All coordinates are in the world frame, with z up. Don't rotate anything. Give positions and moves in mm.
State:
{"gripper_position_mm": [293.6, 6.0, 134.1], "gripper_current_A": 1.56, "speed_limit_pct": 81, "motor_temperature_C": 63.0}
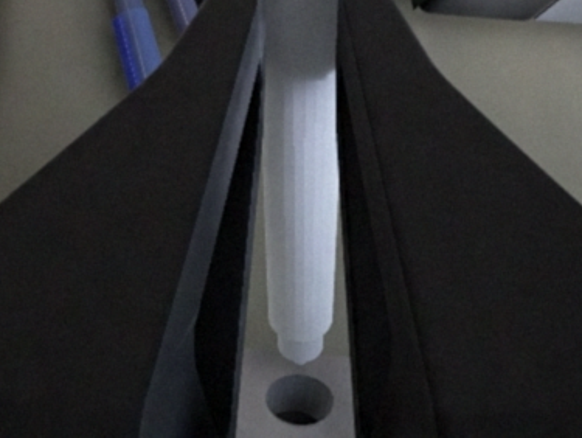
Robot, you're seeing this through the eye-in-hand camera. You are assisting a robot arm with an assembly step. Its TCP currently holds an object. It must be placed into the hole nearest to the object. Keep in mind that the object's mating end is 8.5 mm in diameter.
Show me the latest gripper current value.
1.56 A
